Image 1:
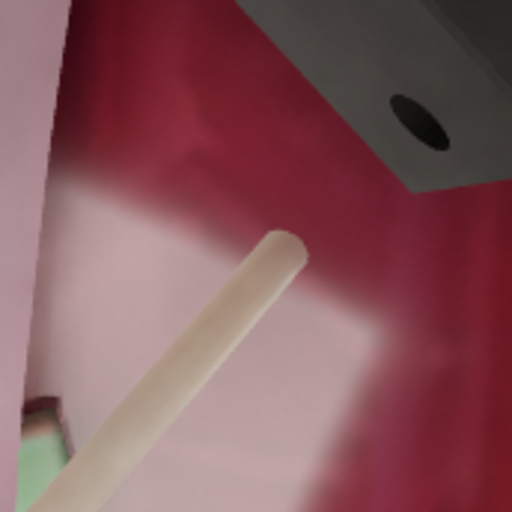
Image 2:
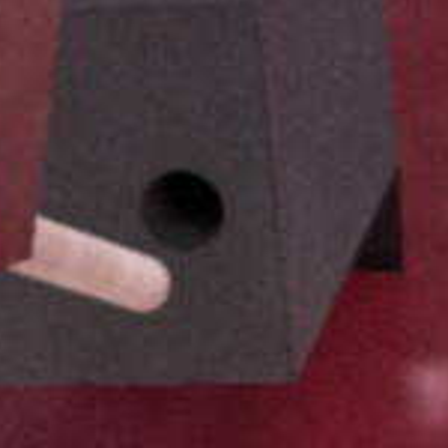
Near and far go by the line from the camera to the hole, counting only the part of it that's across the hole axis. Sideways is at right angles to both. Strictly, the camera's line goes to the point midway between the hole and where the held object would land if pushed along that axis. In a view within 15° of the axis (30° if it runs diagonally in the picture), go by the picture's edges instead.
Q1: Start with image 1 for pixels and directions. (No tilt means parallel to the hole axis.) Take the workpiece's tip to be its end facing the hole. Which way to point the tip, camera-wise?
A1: Toward the camera.
